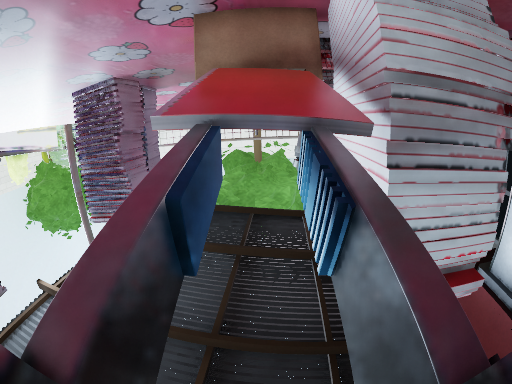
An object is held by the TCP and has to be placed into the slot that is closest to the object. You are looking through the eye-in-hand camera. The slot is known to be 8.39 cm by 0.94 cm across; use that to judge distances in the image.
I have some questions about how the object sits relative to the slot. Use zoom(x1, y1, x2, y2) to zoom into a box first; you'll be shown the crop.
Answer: zoom(160, 0, 370, 210)
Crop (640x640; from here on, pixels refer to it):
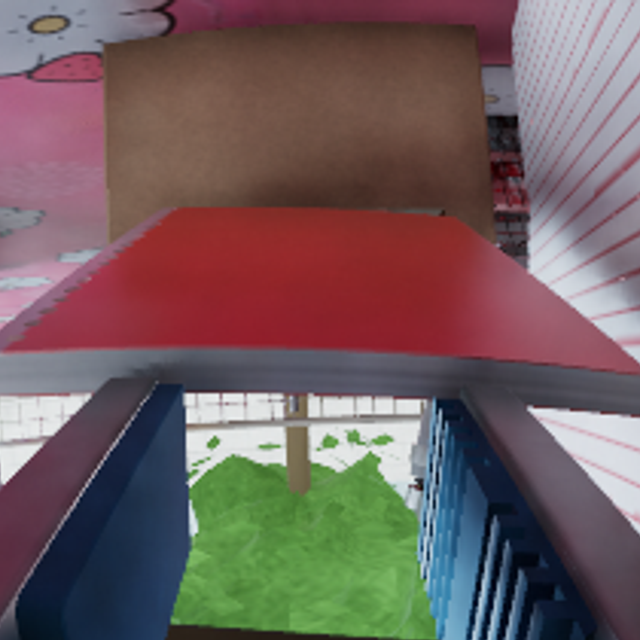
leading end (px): (308, 218)
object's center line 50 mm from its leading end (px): (309, 248)
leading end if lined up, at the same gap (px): (302, 216)

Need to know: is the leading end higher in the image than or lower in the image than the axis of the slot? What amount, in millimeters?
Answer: 0 mm
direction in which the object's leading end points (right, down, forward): [0.01, -0.59, 0.81]

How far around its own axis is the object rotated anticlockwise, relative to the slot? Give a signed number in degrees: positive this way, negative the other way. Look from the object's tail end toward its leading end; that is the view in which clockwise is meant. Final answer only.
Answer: -4.5

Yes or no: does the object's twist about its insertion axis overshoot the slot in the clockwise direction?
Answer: Yes

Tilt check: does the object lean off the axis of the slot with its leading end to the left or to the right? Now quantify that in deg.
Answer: right, 0.2 degrees
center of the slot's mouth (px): (302, 226)

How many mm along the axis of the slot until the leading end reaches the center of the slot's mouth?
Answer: Hard to tell from nearly end-on: probably 0 to 22 mm. A look from the side would settle it.

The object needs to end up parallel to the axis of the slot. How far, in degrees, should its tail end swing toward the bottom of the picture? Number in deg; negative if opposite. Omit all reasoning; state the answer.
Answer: -19.9

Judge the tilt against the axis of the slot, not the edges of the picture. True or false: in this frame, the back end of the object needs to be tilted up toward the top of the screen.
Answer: True
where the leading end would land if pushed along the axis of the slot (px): (308, 228)
